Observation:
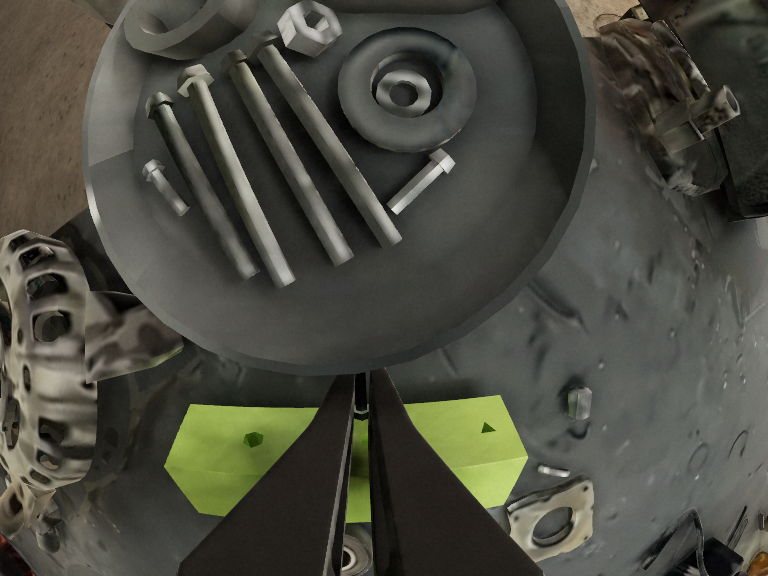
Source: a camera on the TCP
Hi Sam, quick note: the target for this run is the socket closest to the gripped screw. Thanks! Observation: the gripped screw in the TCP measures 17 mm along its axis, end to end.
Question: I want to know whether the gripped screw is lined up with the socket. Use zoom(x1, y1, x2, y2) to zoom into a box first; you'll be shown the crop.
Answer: zoom(300, 350, 420, 470)
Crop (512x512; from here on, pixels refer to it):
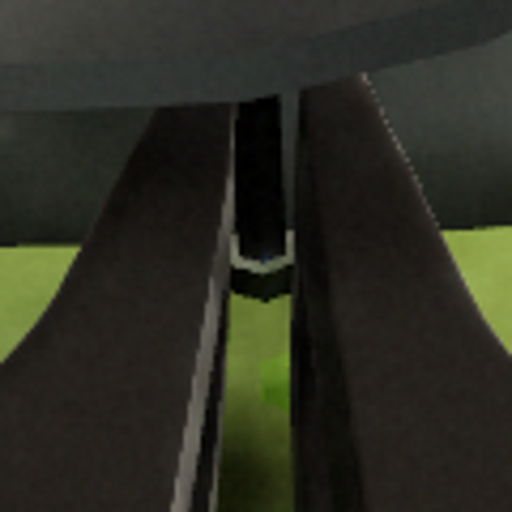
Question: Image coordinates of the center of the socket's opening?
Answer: (303, 382)
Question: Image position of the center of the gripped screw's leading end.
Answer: (264, 281)
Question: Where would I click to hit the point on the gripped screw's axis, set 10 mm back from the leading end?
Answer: (257, 166)
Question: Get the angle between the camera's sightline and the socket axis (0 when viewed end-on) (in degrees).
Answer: 38
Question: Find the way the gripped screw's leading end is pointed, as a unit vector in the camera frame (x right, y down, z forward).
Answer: [0.02, 0.97, 0.24]
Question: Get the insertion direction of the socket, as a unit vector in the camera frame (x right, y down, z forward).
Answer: [0.00, 0.89, 0.45]
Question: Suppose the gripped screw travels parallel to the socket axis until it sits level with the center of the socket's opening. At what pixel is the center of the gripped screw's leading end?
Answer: (269, 361)
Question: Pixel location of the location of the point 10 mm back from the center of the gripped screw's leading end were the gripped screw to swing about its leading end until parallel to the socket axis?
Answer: (258, 186)
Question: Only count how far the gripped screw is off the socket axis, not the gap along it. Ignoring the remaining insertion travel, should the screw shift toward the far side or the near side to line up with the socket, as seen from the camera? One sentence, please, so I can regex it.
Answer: It should shift toward the near side.
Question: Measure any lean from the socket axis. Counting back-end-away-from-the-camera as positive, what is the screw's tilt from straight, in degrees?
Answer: 13 degrees
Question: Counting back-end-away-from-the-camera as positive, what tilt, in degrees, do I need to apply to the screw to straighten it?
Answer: -13 degrees
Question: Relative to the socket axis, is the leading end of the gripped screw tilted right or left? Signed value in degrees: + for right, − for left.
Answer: 0
